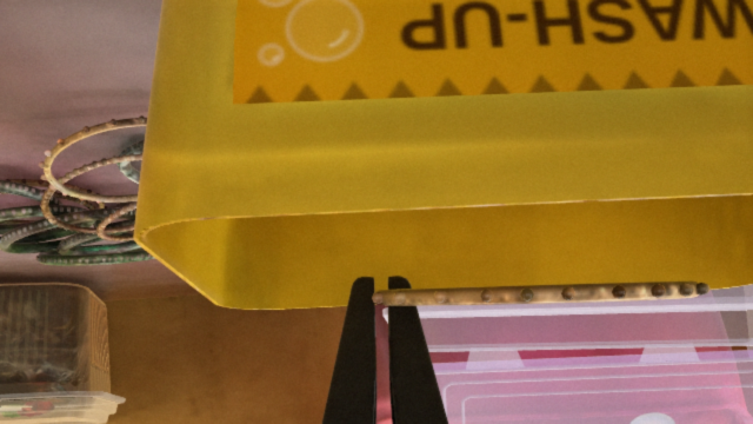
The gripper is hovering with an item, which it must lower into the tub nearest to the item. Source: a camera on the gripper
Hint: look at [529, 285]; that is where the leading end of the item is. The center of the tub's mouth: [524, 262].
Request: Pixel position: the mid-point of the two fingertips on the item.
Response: [381, 287]
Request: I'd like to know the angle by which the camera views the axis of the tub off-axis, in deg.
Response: 79
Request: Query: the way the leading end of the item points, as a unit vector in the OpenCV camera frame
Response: [-0.03, -0.99, 0.11]
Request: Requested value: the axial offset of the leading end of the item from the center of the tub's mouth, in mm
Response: 5.7
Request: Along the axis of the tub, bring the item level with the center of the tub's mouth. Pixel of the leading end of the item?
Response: [526, 254]
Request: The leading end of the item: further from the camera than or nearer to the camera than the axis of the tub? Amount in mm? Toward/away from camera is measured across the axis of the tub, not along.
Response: 6.9 mm nearer
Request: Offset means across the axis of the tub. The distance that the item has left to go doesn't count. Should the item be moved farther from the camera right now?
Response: Yes
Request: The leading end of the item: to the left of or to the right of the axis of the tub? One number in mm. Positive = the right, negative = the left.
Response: +0.5
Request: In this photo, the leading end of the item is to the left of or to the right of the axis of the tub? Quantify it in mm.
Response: 0.5 mm right
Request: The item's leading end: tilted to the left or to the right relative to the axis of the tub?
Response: Right
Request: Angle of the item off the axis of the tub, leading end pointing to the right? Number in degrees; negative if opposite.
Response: +3
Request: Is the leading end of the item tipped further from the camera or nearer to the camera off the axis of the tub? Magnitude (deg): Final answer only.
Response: 10° nearer
